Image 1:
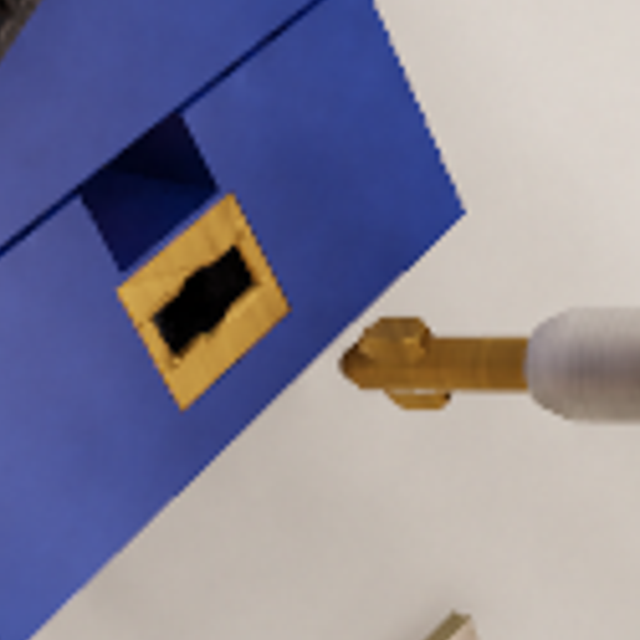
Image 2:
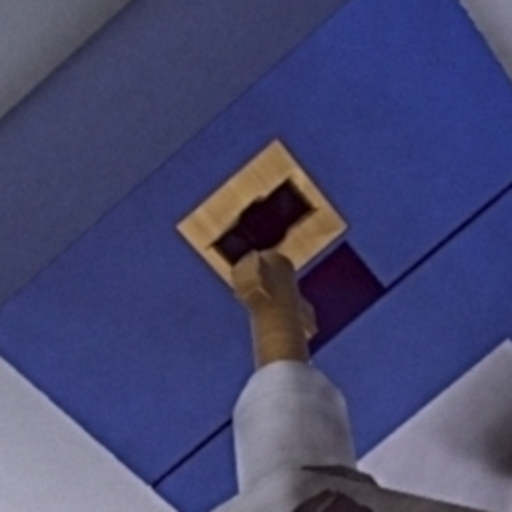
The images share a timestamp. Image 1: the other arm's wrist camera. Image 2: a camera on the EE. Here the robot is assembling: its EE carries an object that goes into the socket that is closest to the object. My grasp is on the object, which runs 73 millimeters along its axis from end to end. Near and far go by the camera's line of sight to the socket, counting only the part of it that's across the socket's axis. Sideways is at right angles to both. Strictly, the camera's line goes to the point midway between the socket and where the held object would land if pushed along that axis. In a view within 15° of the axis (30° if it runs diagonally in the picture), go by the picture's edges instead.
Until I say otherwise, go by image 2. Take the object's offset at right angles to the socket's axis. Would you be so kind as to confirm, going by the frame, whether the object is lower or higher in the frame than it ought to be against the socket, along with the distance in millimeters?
Higher, 4.5 mm
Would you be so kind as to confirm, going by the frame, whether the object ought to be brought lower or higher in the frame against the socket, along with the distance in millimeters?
Lower, 4.5 mm
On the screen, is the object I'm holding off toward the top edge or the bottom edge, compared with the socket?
top
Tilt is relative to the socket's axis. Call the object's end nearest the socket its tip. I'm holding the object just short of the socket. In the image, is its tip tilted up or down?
Up
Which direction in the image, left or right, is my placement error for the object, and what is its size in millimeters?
Left, 5.4 mm
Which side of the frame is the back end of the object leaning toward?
Left
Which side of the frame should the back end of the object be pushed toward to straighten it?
Right
